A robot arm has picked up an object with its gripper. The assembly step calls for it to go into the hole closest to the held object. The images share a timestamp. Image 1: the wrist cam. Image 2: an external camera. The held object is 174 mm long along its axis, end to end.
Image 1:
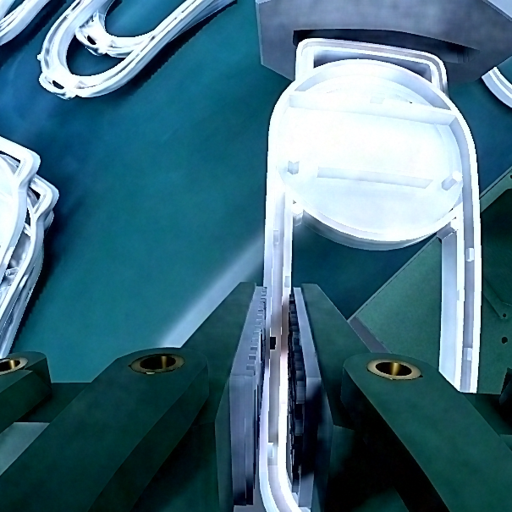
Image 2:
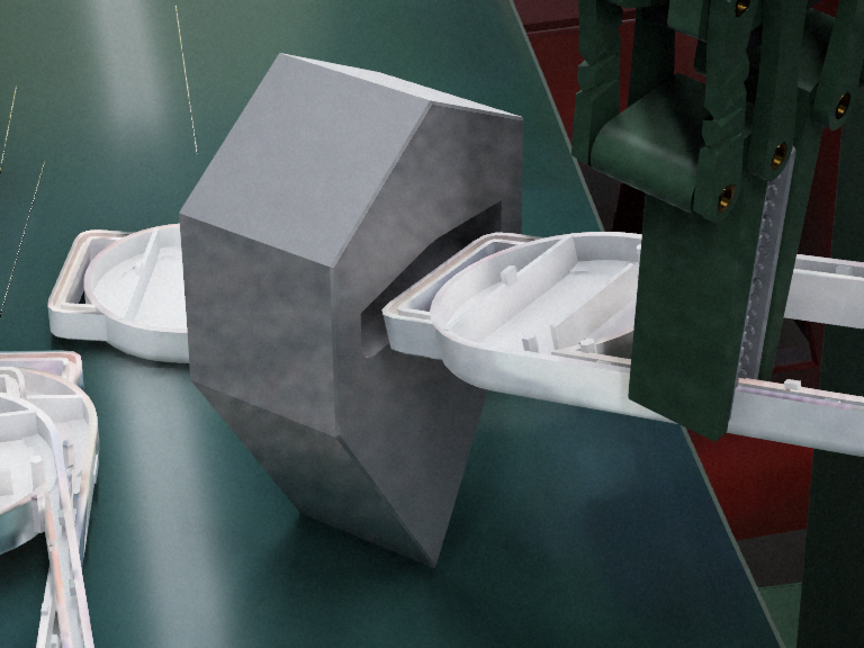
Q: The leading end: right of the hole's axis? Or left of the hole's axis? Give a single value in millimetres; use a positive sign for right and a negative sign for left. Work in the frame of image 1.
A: -6.7

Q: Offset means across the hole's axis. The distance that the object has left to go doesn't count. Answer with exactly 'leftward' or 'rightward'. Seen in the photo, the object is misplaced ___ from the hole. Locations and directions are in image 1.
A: leftward

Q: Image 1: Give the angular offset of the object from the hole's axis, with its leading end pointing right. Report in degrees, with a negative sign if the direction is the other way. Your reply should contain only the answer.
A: 0

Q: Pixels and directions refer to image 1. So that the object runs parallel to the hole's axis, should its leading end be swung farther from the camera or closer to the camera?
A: Closer

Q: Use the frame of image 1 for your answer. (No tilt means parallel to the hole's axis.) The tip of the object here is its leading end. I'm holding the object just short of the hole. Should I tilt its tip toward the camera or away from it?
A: Toward the camera.

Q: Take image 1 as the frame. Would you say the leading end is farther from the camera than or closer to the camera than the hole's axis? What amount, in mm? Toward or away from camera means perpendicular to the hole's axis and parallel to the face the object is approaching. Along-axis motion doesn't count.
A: Closer, 2.8 mm
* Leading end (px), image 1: [369, 52]
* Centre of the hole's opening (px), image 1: [388, 42]
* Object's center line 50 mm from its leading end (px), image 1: [374, 176]
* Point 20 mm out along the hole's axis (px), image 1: [392, 91]
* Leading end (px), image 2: [436, 289]
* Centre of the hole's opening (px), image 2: [433, 274]
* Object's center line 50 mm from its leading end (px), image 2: [597, 314]
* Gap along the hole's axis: 5.6 mm
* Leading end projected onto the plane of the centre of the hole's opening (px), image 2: [417, 283]
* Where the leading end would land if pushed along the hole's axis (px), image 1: [368, 39]
